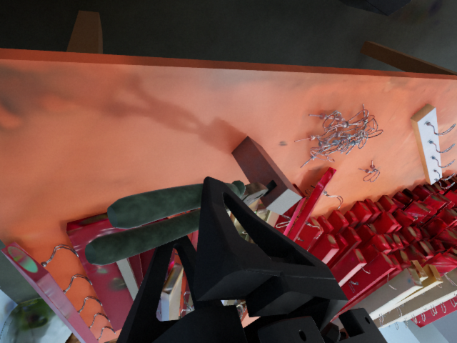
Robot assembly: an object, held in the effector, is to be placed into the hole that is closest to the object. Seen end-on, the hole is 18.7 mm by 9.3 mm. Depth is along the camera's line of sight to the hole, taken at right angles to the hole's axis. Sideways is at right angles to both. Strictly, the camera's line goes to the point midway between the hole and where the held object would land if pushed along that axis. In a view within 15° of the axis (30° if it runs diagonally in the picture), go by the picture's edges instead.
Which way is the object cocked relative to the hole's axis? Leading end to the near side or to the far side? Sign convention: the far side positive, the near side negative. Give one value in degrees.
17
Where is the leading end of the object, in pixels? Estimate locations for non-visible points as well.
(265, 190)
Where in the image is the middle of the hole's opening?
(268, 188)
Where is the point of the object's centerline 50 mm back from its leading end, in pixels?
(240, 197)
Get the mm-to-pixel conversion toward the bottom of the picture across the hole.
0.9
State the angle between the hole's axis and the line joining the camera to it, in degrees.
36 degrees
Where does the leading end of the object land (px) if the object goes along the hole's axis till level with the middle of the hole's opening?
(266, 191)
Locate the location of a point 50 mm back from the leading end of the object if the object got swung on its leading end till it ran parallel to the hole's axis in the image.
(235, 175)
